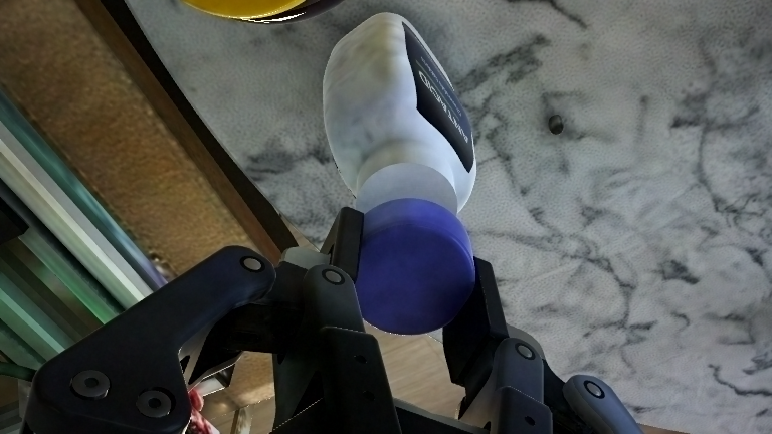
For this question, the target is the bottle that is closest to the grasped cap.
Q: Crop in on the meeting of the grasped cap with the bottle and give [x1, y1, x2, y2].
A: [290, 90, 550, 350]
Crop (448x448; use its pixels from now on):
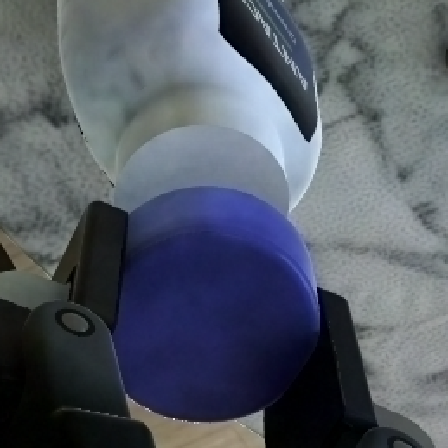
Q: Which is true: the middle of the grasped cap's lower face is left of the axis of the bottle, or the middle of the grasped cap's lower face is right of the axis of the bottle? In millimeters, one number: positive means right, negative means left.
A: -0.5
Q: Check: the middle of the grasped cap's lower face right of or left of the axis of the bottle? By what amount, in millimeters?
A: Left, 0.5 mm
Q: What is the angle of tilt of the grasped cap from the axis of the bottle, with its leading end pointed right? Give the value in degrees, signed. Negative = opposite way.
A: 0
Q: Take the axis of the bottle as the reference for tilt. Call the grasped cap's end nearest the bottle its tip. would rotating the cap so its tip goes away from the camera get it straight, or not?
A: no
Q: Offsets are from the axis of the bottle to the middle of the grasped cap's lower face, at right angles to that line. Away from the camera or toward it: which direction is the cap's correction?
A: Toward the camera.
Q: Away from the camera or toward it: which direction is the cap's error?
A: Away from the camera.
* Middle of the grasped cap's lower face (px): (204, 285)
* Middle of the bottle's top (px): (201, 204)
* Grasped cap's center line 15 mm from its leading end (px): (206, 331)
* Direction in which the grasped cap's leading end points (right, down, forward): [0.01, -0.46, 0.89]
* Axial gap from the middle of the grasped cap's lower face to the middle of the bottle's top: 24.2 mm
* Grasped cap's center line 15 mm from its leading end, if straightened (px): (208, 339)
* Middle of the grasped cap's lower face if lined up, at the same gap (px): (206, 277)
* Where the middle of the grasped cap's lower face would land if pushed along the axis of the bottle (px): (199, 212)
